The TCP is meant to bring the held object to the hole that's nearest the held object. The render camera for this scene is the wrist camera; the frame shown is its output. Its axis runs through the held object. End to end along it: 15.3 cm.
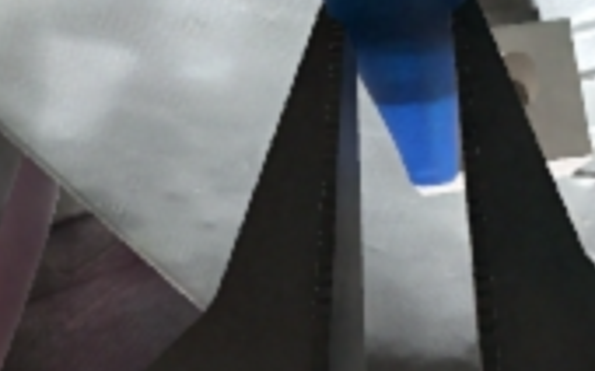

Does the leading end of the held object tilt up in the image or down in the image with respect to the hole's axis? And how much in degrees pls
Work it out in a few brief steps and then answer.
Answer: Leading end at (433, 171)
50 mm back along its center line: (414, 86)
If it were straight, that would be at (418, 134)
The difference has a component of 48.7 px up in the image
At about 8.35 px/mm, that's 48.7 / 8.35 = 5.8 mm
Its back end leans asin(5.8 / 50) = 7° that way, so its leading end points down in the image
=> Down, 7°

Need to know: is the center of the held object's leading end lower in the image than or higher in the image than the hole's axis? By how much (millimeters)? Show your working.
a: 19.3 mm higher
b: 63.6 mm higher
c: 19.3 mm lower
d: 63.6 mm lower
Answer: Leading end at (433, 171), hole at (501, 81)
Gap along the axis ≈ 17.2 mm
Pushed straight in, it lands at (437, 179)
Its miss has a component of 98.0 px down in the image
Scale that way ≈ 5.09 px/mm
Offset = 98.0 / 5.09 = 19.3 mm
=> c
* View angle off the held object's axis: 12°
